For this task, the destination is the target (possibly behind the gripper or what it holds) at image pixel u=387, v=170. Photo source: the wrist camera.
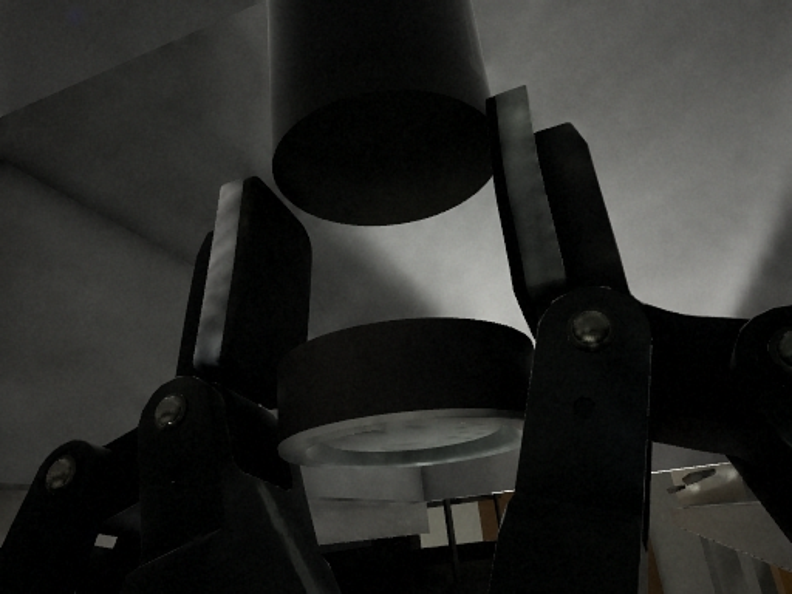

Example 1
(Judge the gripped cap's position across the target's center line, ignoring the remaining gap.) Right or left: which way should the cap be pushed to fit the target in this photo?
It should be pushed to the right.
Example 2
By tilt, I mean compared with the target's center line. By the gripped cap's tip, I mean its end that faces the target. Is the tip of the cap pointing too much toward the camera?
No
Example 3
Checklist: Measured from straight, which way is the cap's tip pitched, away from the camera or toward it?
The tip is pitched 2° away from the camera.
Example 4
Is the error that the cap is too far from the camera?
Yes
